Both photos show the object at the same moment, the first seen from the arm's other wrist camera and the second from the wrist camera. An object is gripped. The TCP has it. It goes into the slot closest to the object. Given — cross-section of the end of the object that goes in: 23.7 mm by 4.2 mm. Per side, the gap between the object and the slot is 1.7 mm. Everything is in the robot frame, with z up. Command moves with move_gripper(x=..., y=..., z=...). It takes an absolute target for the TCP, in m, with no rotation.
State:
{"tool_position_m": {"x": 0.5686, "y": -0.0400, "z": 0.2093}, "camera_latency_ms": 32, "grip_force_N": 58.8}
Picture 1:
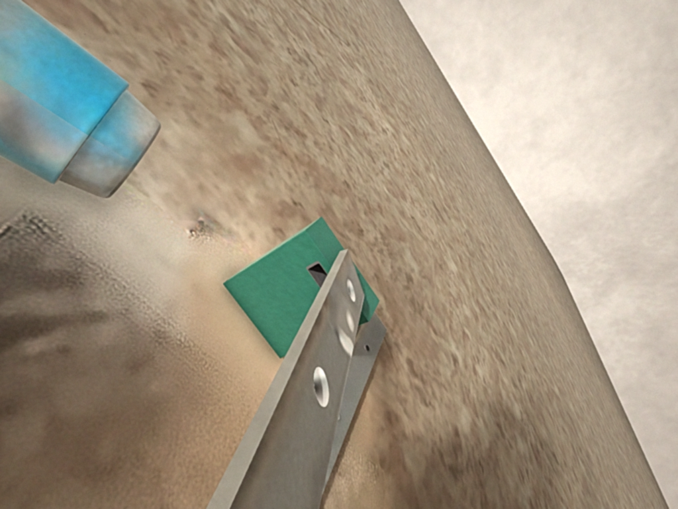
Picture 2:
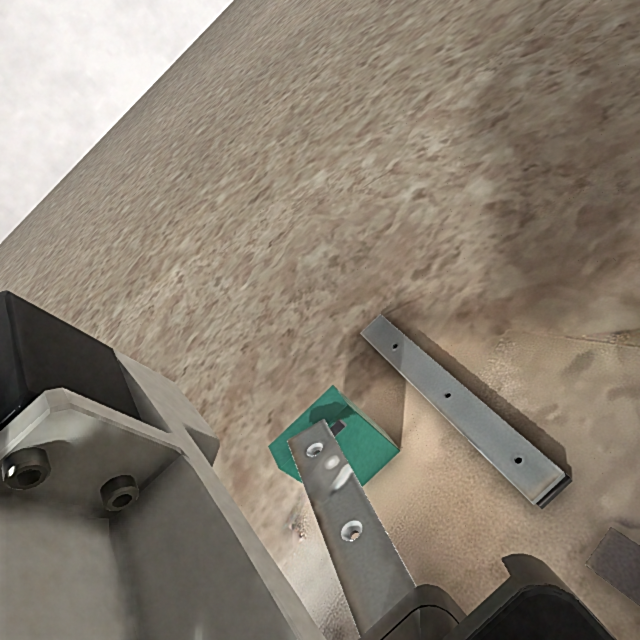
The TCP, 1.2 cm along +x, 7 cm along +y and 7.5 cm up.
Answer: move_gripper(x=0.5806, y=0.0300, z=0.2843)
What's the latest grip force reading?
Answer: 58.8 N
